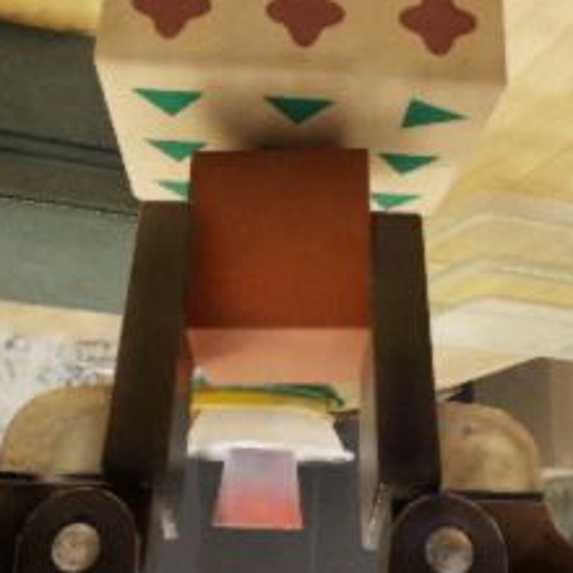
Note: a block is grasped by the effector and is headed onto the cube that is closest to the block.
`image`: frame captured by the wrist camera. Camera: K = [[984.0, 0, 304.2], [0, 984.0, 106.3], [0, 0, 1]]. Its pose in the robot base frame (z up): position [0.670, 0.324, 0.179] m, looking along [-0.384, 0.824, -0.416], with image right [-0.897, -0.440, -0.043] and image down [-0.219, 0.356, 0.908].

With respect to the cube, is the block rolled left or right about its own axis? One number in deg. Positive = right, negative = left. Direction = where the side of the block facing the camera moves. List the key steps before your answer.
Across its leading end, its midline runs from [205, 190] to [370, 188]
Matched to the cube, that would run from [204, 185] to [369, 193]
So it's rolled about 8° left
Answer: -8
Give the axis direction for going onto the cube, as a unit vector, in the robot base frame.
[0.00, 0.00, -1.00]
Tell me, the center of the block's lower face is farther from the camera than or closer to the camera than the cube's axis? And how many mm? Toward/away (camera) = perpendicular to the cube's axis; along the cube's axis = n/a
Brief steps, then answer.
Leading end at [287, 189], cube at [291, 155]
Gap along the axis ≈ 6.0 mm
Pushed straight on, it lands at [289, 151]
Its miss has a component of 3.5 px closer to the camera
Scale that way ≈ 2.45 px/mm
Offset = 3.5 / 2.45 = 1.4 mm
Answer: 1.4 mm closer
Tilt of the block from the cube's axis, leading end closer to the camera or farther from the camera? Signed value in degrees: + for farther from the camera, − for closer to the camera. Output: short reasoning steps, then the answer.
If it were straight, the block would be seen about 70° from end-on
It's seen about 64° from end-on
Its rear end leans 70 - 64 = 6° closer to the camera, so its leading end points farther from the camera
Answer: 6
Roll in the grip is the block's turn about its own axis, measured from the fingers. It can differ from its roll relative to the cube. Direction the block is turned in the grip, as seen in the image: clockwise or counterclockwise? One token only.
counterclockwise
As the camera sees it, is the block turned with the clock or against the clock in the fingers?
against
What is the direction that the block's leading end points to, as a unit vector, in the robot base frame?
[-0.03, 0.11, -0.99]
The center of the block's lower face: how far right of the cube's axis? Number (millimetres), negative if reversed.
-0.4
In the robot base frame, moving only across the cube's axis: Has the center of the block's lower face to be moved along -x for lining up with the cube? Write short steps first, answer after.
Move right ≈ 0.4 mm, along [-0.91, -0.41, 0.00]
Move farther from the camera ≈ 1.4 mm, along [-0.41, 0.91, 0.00]
x: 0.4 × -0.91 + 1.4 × -0.41 = -0.9 mm
Answer: yes
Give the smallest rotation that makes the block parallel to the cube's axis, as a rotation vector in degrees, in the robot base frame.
[-6, -2, 0]
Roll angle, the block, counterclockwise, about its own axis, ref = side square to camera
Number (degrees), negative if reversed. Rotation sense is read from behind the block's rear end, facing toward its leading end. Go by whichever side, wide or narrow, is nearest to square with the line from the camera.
6
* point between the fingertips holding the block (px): [281, 248]
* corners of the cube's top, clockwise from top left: [91, 64], [509, 91], [434, 220], [133, 201]
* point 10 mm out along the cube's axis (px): [288, 217]
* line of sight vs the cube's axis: 68°
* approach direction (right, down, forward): [0.04, -0.91, 0.42]
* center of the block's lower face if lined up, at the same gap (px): [290, 192]
